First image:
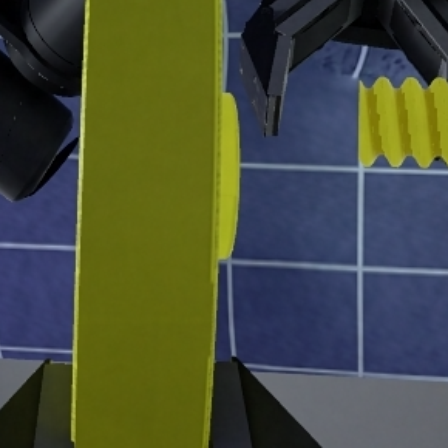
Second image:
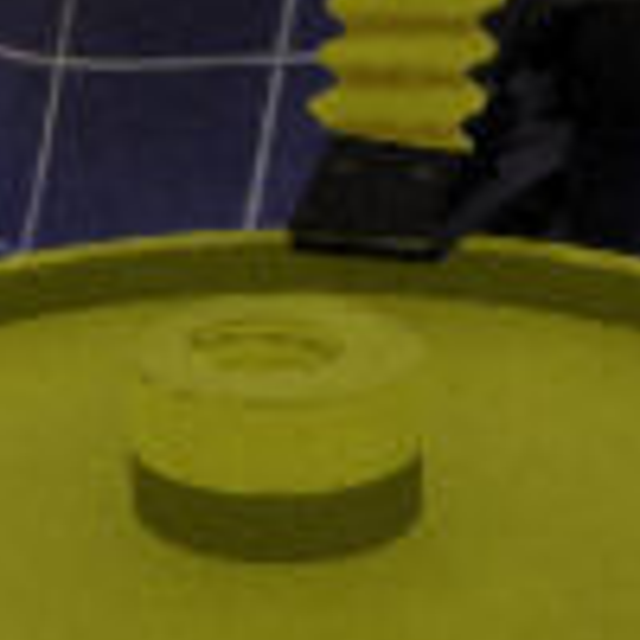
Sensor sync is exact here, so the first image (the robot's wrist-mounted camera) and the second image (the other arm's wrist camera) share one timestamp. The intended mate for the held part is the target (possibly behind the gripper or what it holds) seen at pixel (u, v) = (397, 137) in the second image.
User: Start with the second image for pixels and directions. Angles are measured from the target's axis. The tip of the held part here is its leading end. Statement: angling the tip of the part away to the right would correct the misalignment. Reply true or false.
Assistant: true

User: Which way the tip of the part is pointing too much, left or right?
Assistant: It points too much to the left.

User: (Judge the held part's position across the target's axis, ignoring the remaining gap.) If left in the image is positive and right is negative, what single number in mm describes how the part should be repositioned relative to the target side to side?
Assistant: -11.8 mm

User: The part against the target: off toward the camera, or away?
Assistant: away

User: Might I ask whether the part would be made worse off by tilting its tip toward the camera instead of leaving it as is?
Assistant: Yes

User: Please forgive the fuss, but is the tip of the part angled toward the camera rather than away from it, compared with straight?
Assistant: Yes

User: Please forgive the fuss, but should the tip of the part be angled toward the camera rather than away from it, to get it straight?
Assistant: No
